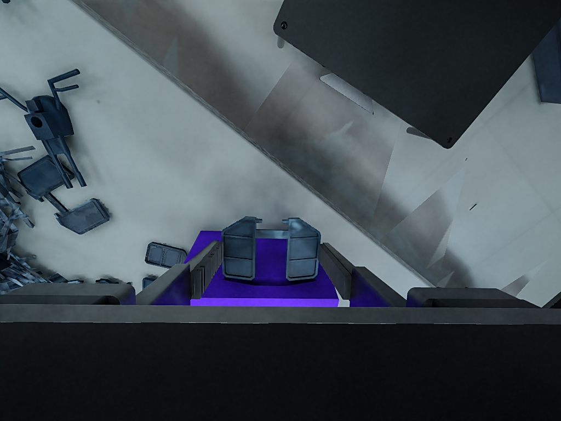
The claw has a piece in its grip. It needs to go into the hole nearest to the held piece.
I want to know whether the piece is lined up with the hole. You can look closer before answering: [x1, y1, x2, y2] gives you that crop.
[190, 140, 380, 330]
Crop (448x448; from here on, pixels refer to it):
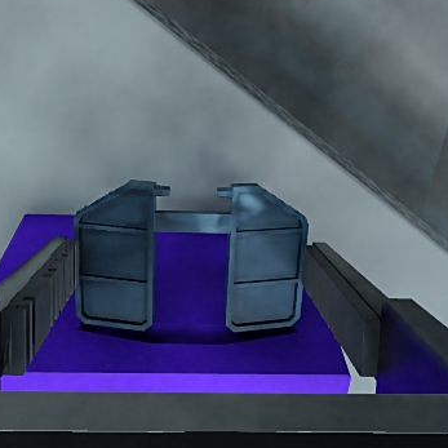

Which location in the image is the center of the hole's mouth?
(189, 333)

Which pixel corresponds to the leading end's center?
(188, 325)

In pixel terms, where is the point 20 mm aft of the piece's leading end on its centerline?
(191, 262)

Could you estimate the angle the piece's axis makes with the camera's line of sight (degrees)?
58

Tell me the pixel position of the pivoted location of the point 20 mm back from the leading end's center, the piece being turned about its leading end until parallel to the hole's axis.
(191, 269)

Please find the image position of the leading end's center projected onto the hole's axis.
(189, 319)

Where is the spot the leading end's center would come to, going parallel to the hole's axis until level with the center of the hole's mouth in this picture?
(188, 339)

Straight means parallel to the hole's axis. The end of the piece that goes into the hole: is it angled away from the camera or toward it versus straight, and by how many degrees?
Toward the camera, 10°

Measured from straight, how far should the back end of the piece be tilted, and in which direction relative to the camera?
10°, toward the camera

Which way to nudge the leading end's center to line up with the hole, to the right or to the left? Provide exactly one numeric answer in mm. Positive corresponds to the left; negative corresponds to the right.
-0.1

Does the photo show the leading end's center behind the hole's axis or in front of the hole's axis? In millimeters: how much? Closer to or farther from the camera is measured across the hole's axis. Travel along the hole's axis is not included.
2.5 mm in front

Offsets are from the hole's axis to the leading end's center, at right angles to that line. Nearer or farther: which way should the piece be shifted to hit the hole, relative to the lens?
Farther
